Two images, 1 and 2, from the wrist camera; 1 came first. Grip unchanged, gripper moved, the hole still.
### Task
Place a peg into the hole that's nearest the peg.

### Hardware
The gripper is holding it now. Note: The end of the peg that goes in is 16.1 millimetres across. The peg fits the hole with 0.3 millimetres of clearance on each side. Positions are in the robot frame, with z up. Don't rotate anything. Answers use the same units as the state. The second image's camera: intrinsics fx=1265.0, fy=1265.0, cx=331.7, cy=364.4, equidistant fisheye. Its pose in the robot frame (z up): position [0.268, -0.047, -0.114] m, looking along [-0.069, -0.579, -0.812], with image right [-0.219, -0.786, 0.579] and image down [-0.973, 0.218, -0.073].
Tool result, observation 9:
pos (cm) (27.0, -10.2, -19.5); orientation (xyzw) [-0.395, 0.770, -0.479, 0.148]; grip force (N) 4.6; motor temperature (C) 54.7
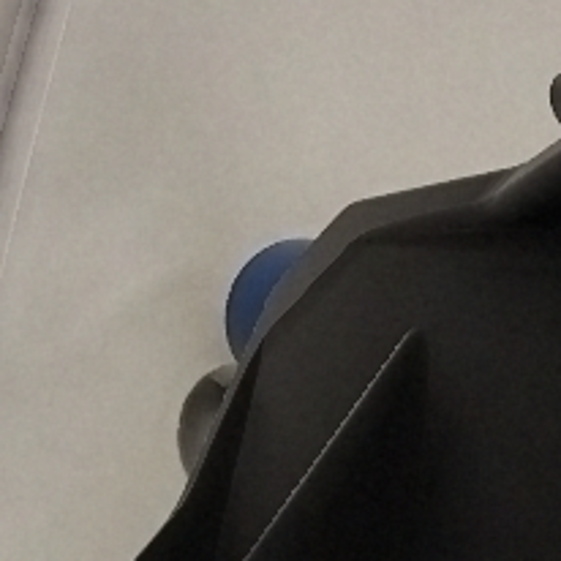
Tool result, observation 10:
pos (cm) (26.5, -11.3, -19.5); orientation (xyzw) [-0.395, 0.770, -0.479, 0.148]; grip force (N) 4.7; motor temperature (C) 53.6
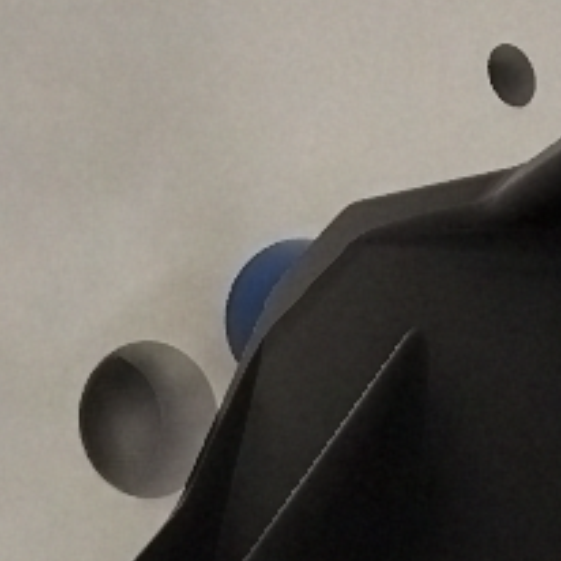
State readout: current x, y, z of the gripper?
(26.5, -11.3, -19.5)
